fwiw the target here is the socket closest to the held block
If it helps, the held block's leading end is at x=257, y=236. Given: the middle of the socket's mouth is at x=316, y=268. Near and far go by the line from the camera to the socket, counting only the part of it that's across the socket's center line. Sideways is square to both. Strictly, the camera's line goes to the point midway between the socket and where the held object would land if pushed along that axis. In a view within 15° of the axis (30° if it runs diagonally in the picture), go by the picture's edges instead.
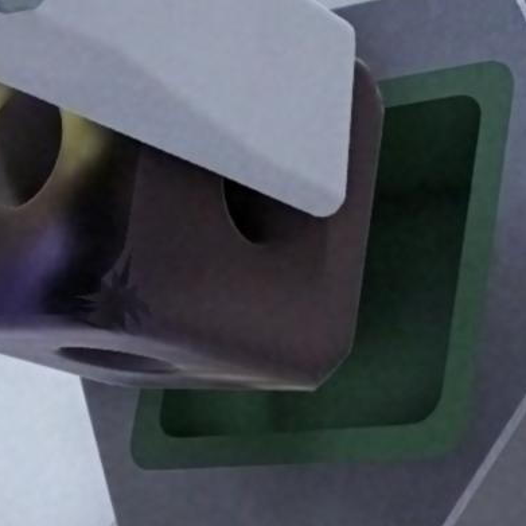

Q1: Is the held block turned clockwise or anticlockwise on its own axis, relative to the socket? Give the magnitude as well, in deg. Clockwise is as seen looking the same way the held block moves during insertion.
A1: 5° clockwise

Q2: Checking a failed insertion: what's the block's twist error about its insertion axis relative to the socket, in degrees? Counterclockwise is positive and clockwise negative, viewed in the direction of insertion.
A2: -5°

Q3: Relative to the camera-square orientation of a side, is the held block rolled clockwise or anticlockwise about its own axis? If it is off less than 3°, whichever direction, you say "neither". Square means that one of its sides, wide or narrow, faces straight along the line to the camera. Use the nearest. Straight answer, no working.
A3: Anticlockwise

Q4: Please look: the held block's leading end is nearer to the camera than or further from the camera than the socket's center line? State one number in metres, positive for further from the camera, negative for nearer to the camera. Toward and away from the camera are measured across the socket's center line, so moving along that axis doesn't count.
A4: 0.0003

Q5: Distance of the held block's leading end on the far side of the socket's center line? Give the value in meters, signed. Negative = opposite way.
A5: 0.0003

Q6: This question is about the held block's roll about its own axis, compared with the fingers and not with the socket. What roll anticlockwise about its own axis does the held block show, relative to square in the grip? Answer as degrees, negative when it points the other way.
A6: -5

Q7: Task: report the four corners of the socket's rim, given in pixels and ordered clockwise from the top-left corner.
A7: x=212, y=137, x=484, y=90, x=437, y=423, x=154, y=439

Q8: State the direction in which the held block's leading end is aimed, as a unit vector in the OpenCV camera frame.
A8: [0.68, 0.24, 0.70]

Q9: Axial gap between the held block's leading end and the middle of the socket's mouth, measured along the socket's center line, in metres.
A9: 0.0100 m

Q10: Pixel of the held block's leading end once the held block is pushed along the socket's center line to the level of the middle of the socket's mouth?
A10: x=311, y=272
